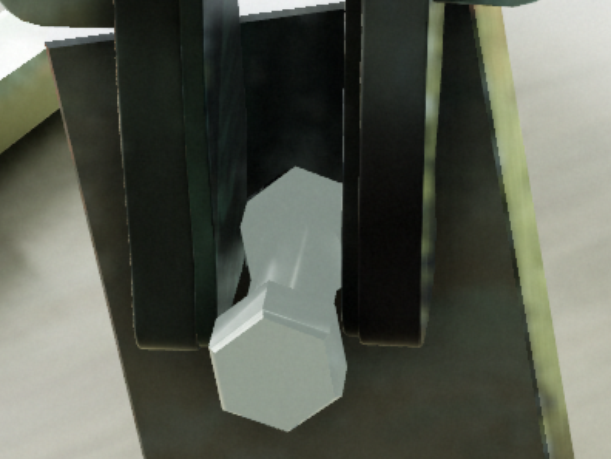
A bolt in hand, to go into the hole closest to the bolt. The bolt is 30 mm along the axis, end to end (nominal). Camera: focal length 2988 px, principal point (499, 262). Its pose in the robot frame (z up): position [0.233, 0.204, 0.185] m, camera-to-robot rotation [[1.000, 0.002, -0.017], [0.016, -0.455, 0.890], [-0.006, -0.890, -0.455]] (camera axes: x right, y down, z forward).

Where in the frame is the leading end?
(307, 221)

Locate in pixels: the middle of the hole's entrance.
(298, 231)

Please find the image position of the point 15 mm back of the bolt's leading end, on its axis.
(291, 295)

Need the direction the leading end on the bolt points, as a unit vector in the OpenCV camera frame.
[0.03, -0.44, 0.90]

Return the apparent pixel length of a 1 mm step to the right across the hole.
10.7

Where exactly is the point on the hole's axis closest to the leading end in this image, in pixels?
(297, 238)

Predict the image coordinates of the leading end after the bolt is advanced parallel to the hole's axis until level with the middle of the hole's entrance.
(308, 214)

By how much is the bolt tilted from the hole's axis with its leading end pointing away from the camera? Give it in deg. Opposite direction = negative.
0.7

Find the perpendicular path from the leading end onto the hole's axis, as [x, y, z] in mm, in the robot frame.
[-1.0, 0.0, -1.7]

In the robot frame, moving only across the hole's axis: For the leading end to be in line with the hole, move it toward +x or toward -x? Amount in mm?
1.0 mm -x

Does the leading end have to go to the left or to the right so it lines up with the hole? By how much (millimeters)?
0.7 mm left

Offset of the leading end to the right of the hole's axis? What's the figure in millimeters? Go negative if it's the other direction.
0.7

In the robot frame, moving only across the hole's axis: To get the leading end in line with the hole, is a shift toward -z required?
Yes

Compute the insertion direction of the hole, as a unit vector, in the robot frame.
[0.00, 1.00, 0.00]

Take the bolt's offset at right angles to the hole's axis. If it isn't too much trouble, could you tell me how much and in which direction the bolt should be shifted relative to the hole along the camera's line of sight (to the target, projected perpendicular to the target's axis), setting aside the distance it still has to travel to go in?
1.9 mm away from the camera
